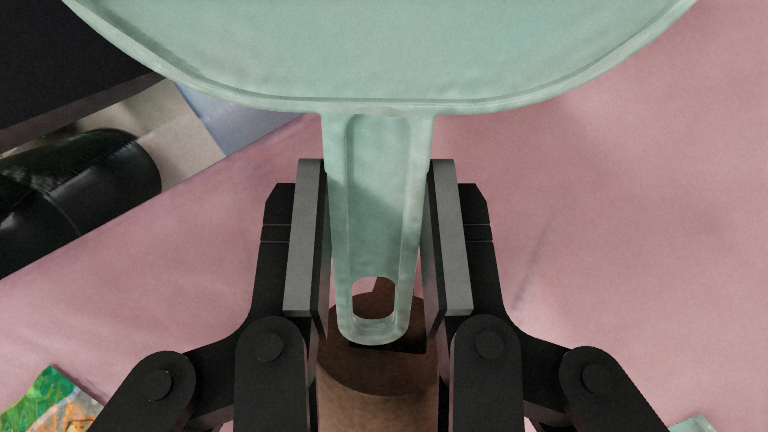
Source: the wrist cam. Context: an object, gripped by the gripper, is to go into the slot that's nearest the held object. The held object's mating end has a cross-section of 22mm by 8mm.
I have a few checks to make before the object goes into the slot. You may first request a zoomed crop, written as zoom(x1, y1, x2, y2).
zoom(150, 20, 560, 430)
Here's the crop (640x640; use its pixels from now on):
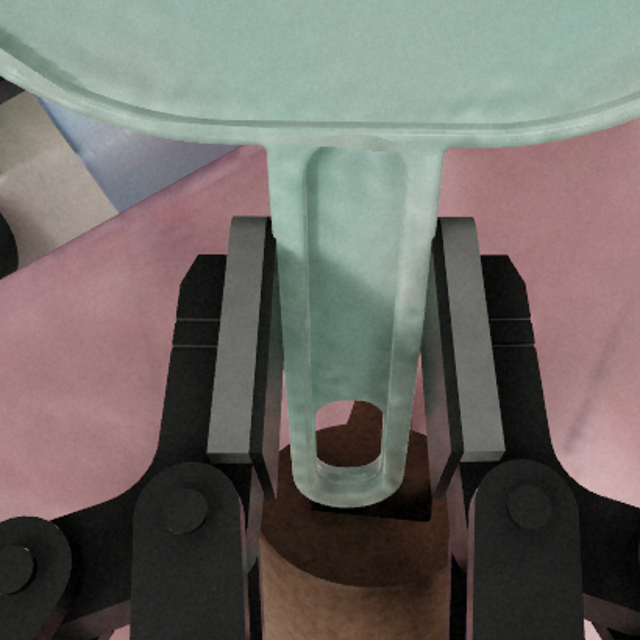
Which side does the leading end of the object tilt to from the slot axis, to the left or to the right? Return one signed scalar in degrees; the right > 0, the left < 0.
0
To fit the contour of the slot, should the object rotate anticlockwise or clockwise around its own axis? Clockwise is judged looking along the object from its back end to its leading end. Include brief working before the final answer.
Across its leading end, its midline runs from [319, 494] to [375, 493]
Matched to the slot, that would run from [320, 490] to [375, 497]
So it's rolled about 8° anticlockwise
Answer: Clockwise
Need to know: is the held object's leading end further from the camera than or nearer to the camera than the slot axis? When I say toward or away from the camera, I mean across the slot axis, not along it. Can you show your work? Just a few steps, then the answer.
Leading end at [347, 494], slot at [368, 493]
Gap along the axis ≈ 1.8 mm
Pushed straight in, it lands at [347, 500]
Its miss has a component of 7.3 px nearer to the camera
Scale that way ≈ 3.49 px/mm
Offset = 7.3 / 3.49 = 2.1 mm
Answer: Nearer
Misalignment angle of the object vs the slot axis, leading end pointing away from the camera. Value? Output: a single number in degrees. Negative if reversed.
10
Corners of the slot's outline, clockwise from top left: [310, 467], [433, 479], [431, 522], [299, 509]
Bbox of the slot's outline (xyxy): [299, 467, 433, 522]
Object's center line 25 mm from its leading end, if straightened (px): [349, 393]
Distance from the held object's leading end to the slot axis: 4.8 mm
